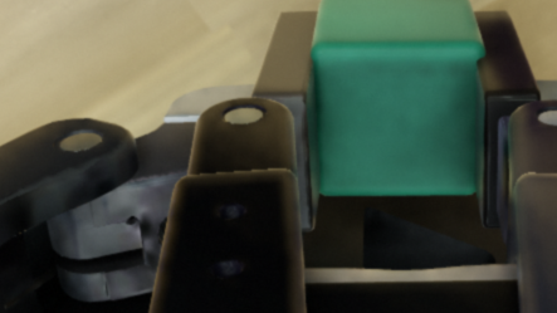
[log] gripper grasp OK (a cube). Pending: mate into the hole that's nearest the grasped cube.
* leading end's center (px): (396, 160)
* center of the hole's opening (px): (434, 269)
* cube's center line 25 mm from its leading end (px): (396, 20)
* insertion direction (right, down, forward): [-0.40, 0.85, 0.34]
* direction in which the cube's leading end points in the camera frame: [0.00, 0.91, 0.40]
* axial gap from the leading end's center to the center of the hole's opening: 18.5 mm
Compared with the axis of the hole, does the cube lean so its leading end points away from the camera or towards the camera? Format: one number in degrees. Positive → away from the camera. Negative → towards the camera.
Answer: 8
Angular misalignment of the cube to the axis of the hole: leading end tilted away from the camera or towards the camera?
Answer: away
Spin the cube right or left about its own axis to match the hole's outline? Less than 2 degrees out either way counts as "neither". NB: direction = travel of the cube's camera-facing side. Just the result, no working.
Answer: neither
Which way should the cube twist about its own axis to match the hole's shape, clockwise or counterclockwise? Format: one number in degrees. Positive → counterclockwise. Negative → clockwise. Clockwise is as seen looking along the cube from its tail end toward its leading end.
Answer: 0
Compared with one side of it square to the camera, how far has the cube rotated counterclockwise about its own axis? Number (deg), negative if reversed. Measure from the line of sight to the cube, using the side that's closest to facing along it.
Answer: 1
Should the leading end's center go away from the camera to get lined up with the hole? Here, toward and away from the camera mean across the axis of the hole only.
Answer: yes
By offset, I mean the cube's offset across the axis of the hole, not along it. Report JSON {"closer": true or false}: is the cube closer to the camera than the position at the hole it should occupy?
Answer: {"closer": true}
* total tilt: 24 degrees
